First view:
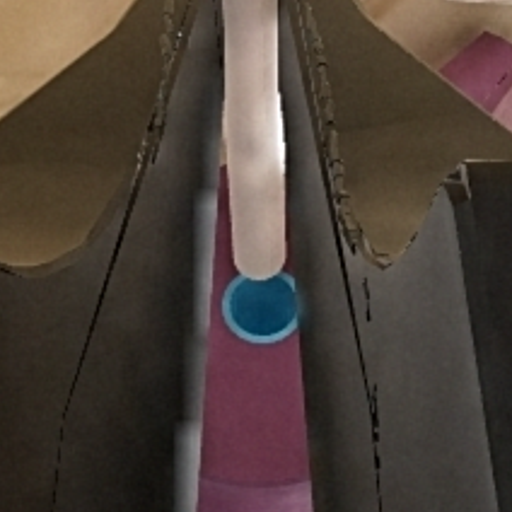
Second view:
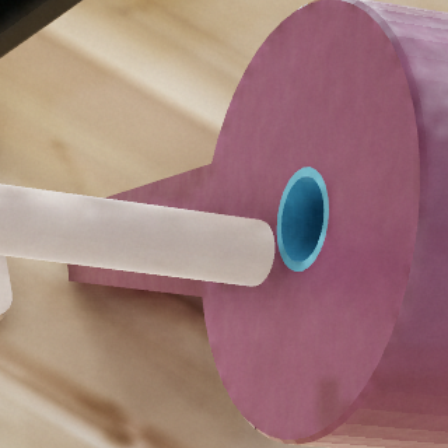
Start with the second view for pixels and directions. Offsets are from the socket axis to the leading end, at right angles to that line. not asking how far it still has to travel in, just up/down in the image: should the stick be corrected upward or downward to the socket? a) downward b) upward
b

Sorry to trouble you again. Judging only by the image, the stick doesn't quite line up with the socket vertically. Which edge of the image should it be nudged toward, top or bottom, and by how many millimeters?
Top, 4.1 mm

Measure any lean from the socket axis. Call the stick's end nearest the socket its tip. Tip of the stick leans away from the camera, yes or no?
Yes

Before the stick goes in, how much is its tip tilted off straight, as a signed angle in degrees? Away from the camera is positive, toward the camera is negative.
+1.9°

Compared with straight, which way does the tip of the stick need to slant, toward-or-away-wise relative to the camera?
Toward the camera

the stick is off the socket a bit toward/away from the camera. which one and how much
away, 3.1 mm

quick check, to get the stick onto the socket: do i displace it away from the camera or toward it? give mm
toward the camera, 3.1 mm

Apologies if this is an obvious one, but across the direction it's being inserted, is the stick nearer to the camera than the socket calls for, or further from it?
further
